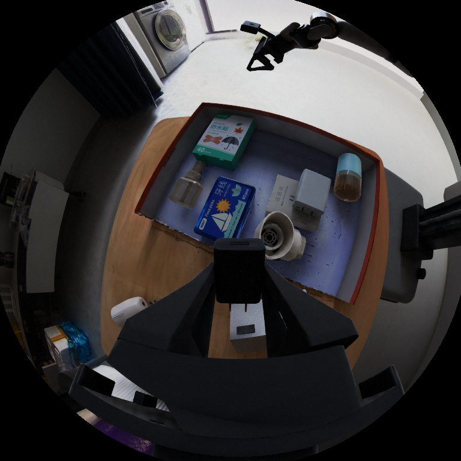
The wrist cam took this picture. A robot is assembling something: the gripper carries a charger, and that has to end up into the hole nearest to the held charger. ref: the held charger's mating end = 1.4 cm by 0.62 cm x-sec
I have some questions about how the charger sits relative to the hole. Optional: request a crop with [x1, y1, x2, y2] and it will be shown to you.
[150, 240, 260, 350]
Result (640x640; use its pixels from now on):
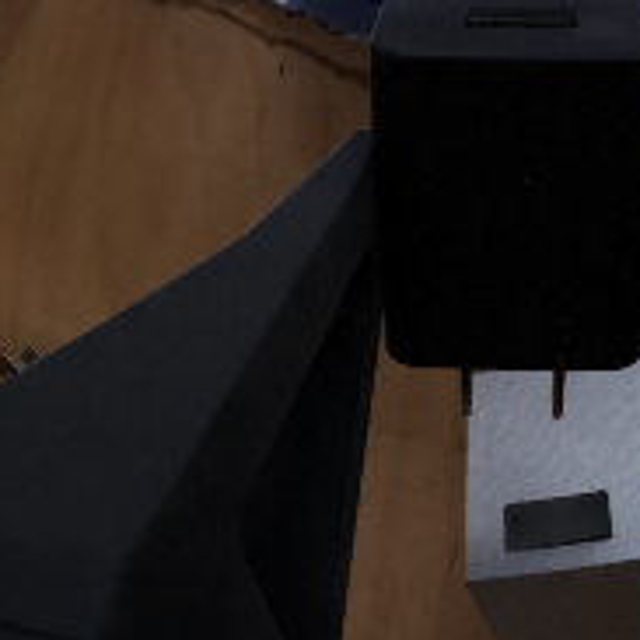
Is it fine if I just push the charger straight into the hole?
Not yet. Swing the charger's tail end 14° left and 3° towards the camera, pivoting on its leading end. Move the charger 1.5 mm away from the camera. Then slide it straight in.
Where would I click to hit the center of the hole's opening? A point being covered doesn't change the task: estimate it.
[557, 521]
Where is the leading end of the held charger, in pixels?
[512, 405]
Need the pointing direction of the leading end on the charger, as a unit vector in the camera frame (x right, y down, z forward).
[0.00, 0.95, 0.31]
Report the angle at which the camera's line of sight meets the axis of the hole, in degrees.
32
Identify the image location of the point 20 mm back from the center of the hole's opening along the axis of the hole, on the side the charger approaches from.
[535, 458]
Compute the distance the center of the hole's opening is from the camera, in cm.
17.1 cm
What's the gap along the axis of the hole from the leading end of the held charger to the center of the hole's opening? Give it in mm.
36.5 mm
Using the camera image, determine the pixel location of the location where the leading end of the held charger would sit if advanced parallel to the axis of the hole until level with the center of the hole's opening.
[555, 529]
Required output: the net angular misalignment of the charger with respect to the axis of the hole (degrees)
14
